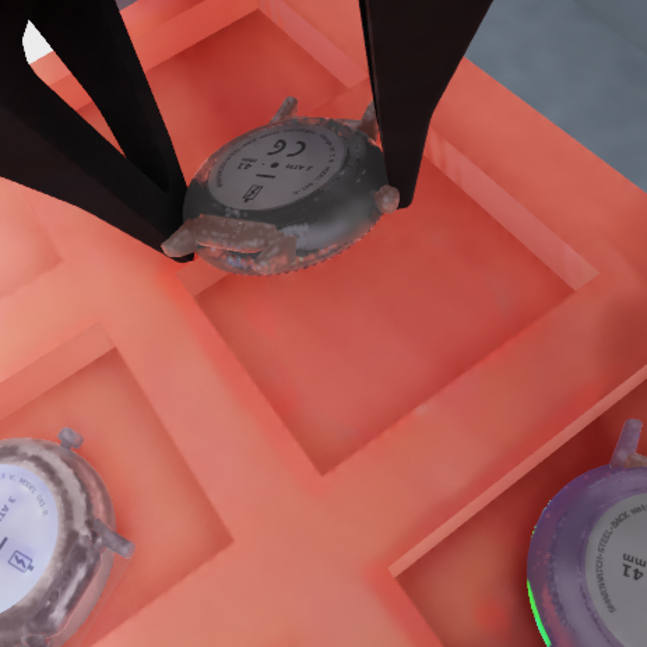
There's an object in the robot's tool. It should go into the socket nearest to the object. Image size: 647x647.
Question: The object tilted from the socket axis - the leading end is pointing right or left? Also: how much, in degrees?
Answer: Right, 6.8°
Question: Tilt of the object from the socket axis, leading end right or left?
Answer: Right
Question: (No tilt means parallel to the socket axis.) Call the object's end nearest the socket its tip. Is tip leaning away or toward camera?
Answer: toward
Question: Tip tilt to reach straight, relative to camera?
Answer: 15.0° away from the camera.
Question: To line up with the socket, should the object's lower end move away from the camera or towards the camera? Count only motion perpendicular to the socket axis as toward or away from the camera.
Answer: Towards
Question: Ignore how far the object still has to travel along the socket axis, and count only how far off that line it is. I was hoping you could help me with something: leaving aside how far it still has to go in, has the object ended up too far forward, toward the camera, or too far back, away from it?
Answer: back
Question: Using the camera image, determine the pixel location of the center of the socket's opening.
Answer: (378, 273)
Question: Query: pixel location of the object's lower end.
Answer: (289, 208)
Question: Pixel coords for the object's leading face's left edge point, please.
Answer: (190, 232)
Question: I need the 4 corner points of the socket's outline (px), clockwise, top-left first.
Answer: (171, 273), (420, 118), (602, 273), (322, 478)
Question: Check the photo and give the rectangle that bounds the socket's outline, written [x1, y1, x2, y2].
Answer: [171, 118, 602, 478]
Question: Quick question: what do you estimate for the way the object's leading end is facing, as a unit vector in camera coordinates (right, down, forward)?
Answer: [0.26, 0.71, 0.66]
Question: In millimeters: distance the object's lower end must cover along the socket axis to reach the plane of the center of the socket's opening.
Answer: 10 mm
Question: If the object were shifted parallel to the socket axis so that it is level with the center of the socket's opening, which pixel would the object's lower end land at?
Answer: (296, 237)
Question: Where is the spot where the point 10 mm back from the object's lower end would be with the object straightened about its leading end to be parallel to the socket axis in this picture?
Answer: (283, 176)
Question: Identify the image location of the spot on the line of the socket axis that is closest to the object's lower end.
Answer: (376, 245)
